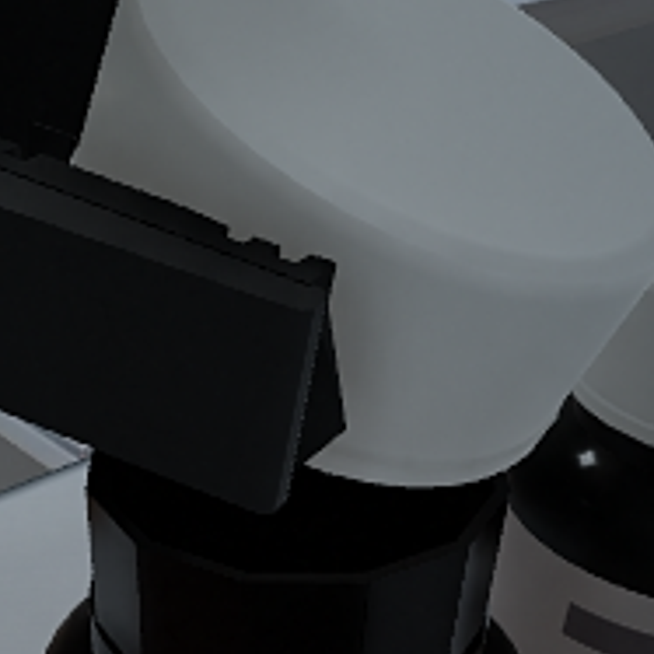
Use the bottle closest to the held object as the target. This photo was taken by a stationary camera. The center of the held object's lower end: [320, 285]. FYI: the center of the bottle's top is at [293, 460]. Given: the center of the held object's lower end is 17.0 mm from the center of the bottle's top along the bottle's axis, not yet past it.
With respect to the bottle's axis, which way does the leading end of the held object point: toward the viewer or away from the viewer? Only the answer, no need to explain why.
away
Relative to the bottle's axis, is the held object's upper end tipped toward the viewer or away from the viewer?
toward
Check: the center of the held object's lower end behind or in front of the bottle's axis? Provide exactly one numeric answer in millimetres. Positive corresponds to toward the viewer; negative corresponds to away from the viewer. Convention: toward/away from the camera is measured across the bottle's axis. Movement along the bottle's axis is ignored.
-1.2
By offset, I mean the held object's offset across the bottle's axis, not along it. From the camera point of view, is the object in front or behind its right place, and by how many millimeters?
Behind, 1.2 mm
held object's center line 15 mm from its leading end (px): [397, 128]
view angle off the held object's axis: 59°
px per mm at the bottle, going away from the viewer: 5.1
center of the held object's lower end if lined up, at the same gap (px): [303, 290]
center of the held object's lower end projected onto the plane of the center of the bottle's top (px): [309, 455]
